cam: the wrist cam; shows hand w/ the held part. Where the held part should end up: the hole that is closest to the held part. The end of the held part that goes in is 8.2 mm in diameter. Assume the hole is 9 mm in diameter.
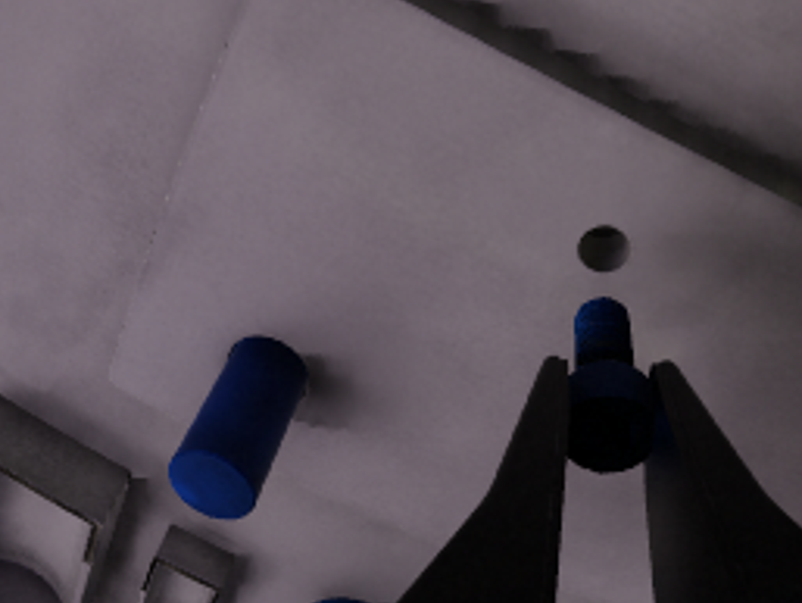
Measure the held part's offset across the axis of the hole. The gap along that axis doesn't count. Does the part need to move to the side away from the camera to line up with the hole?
Yes
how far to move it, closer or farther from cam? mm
farther, 3.4 mm
